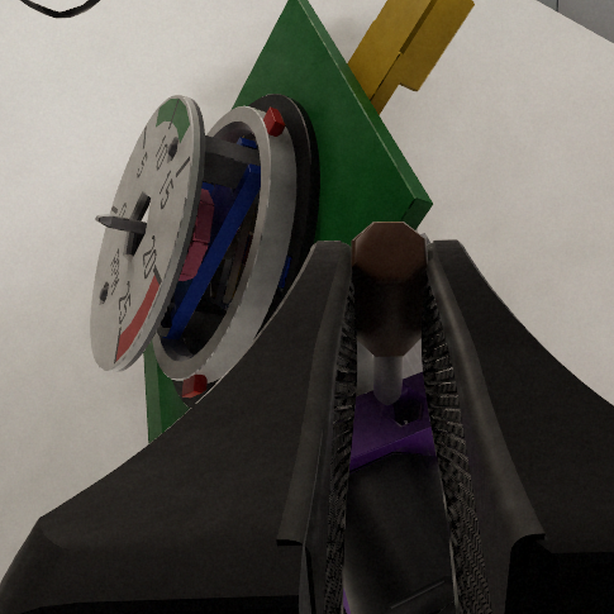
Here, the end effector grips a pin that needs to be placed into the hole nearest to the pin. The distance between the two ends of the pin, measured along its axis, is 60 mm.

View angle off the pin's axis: 22 deg
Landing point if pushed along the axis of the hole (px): x=389, y=407
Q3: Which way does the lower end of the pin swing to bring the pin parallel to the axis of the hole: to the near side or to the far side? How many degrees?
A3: Near side, 13 deg
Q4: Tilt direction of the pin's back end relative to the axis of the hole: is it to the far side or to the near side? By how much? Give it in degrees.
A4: Near side, 13 deg
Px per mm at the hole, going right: 4.5
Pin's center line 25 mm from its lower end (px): x=388, y=349
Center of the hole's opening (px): x=404, y=406
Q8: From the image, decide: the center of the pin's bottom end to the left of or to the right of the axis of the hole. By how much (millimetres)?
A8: Left, 3 mm
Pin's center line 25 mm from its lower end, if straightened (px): x=370, y=328
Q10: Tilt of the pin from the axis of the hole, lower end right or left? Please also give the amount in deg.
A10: Left, 6 deg
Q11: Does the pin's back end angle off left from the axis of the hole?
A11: No
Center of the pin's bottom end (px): x=387, y=401
